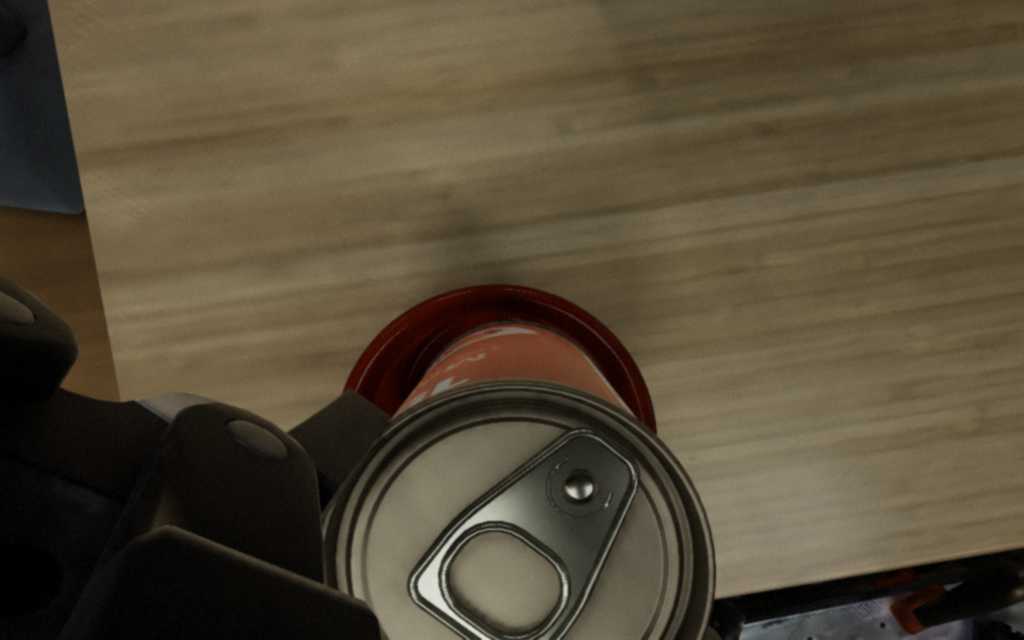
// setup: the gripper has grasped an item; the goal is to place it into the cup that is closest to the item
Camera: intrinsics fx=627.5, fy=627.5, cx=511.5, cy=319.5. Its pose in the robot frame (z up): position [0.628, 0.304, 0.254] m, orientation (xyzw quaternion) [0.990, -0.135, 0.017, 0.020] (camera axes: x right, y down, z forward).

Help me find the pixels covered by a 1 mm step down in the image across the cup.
3.5

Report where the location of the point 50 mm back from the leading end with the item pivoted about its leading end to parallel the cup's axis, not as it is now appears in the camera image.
(524, 470)

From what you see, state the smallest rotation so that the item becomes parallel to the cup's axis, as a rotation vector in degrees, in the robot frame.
[-2, 3, 0]

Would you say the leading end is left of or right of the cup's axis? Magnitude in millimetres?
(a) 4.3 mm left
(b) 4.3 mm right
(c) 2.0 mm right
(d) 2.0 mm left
b

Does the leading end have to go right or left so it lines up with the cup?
left

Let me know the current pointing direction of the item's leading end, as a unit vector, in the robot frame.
[0.05, 0.04, -1.00]

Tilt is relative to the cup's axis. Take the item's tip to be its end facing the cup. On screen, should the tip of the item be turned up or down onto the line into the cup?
down

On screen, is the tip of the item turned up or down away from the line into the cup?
up

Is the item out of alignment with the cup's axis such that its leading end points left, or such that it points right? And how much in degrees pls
right, 2.3 deg

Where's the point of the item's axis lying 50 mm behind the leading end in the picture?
(514, 485)

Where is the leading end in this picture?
(513, 419)

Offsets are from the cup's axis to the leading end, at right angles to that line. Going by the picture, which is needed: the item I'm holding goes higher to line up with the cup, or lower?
lower

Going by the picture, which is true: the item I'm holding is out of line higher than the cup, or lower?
higher

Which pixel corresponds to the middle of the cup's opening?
(496, 447)

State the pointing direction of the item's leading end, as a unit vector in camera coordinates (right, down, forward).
[0.00, -0.09, 1.00]

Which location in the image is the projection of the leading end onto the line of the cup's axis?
(497, 455)

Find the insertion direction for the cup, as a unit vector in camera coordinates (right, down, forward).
[-0.04, -0.04, 1.00]

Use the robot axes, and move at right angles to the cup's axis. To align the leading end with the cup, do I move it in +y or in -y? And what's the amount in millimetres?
-y, 8.1 mm

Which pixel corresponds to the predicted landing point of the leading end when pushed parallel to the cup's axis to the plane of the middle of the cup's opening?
(512, 413)

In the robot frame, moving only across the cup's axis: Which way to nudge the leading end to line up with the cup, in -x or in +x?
-x

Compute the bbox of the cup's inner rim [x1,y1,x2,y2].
[347, 301, 643, 592]

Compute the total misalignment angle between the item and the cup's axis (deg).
3.9 deg
